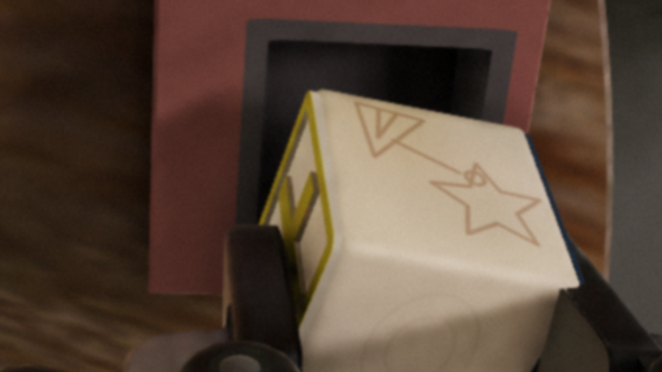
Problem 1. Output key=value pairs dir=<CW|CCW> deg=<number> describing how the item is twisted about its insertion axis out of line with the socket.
dir=CW deg=10.9
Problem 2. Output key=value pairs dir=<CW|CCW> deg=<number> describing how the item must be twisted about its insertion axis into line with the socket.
dir=CCW deg=10.9
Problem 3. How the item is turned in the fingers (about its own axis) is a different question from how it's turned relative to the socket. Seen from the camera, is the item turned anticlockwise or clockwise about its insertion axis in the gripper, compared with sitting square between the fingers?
Clockwise
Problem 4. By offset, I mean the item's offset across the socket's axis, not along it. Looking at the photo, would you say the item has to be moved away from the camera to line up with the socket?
No
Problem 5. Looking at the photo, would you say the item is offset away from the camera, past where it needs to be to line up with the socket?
Yes
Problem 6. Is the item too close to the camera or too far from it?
Too far
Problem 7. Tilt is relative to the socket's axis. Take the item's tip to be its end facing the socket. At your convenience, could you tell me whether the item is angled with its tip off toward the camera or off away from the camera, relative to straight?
Toward
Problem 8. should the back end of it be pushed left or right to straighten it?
right
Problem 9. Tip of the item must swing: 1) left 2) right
1
